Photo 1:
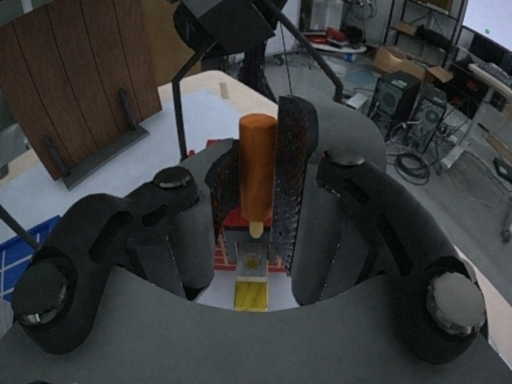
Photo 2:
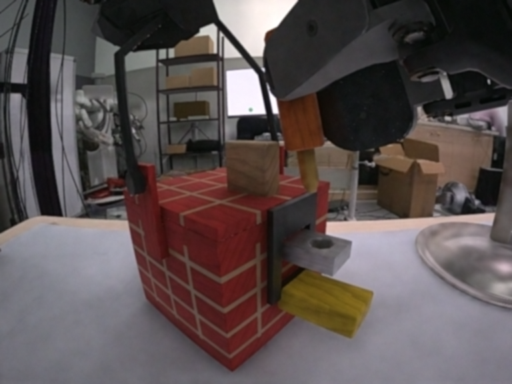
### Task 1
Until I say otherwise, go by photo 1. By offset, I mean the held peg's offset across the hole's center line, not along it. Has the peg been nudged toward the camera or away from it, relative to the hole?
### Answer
Away from it
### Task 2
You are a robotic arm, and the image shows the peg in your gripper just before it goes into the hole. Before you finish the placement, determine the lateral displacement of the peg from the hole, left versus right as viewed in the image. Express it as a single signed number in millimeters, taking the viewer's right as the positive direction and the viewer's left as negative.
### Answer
+2 mm
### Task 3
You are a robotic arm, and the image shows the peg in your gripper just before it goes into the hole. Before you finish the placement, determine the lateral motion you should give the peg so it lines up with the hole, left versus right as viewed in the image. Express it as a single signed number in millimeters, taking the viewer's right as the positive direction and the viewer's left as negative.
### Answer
-2 mm
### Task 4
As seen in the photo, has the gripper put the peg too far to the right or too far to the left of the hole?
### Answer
It has put it too far to the right.
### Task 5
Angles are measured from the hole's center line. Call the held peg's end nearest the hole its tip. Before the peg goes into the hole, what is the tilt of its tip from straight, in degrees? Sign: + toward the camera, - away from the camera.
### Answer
+11°
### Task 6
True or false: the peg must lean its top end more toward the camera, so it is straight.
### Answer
True
